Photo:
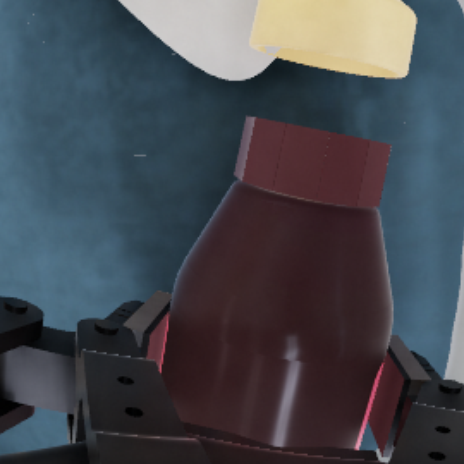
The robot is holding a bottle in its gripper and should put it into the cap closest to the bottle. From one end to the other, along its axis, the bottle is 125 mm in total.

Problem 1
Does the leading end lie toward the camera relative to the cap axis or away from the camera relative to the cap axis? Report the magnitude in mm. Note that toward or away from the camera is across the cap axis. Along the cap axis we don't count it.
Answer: Can't tell exactly from this view: probably between 14.0 mm toward and 6.0 mm away. A closer look or another angle would help.
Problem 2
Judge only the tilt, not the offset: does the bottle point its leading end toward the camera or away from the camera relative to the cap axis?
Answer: away
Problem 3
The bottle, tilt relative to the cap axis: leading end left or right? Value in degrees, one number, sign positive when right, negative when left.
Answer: 0
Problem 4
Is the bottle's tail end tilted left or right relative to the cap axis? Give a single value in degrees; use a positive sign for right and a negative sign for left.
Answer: 0
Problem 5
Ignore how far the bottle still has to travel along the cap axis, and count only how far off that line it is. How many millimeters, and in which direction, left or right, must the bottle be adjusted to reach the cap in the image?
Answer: 1.6 mm, left
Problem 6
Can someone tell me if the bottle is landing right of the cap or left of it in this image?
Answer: It's landing right of it.
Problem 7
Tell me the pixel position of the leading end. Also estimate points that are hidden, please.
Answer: [319, 131]
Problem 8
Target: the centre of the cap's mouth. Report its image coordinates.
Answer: [327, 62]
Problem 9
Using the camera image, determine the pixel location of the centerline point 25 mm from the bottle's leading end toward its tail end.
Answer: [299, 227]
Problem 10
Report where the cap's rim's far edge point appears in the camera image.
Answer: [326, 68]
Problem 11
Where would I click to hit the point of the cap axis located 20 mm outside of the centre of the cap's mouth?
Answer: [312, 136]
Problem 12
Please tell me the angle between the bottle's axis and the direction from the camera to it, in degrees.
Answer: 89
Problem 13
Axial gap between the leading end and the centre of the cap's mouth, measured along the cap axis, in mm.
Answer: 18.0 mm
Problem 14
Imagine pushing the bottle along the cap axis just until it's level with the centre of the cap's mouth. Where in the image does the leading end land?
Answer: [333, 61]
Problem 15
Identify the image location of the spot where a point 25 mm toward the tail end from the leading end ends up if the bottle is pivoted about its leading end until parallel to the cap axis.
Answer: [300, 226]
